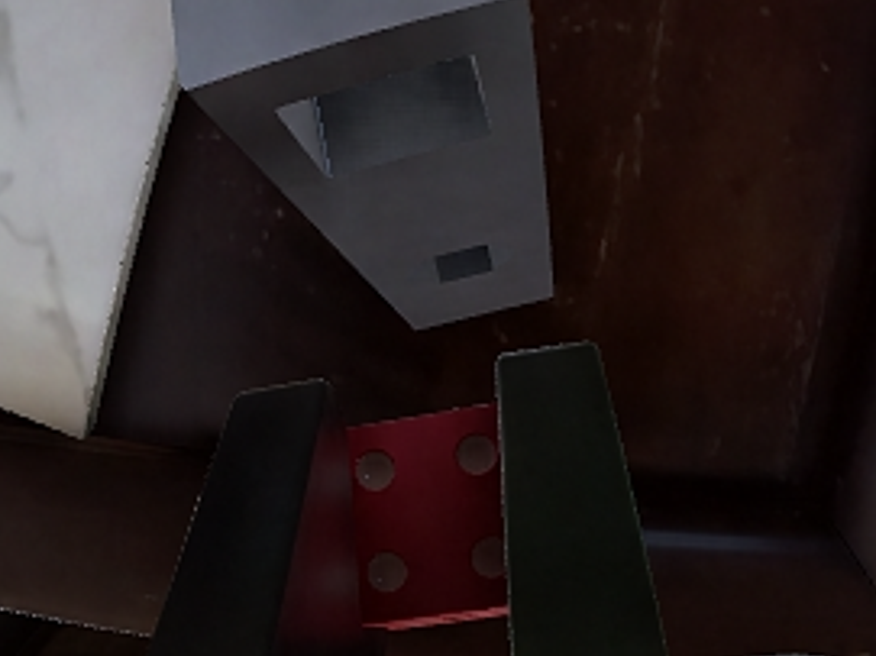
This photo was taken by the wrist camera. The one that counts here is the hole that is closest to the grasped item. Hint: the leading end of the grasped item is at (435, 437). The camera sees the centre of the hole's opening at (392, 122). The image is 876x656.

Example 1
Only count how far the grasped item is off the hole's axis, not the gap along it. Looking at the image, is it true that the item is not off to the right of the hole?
Yes
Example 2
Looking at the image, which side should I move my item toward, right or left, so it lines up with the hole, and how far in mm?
Right, 2.1 mm
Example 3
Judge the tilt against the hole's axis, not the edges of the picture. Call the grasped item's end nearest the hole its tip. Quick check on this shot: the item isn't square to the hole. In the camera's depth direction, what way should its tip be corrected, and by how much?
Toward the camera, 9°
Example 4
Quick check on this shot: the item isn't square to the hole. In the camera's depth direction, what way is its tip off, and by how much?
Away from the camera, 9°
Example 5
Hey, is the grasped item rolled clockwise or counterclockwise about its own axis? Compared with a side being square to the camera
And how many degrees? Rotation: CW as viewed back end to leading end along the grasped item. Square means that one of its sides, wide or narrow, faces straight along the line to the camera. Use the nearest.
8° counterclockwise
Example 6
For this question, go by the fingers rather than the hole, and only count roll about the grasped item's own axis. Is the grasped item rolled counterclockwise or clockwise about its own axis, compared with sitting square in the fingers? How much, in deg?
0°
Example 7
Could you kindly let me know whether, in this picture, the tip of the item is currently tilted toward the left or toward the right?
The tip is tilted toward the right.
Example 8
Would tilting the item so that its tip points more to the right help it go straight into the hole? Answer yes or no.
no
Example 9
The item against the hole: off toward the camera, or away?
away
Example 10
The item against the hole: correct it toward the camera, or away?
toward the camera
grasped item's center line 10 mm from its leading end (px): (451, 558)
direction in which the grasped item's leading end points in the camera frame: [-0.12, -0.94, 0.33]
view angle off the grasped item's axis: 76°
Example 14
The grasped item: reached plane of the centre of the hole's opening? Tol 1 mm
no
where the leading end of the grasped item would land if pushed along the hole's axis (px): (372, 146)
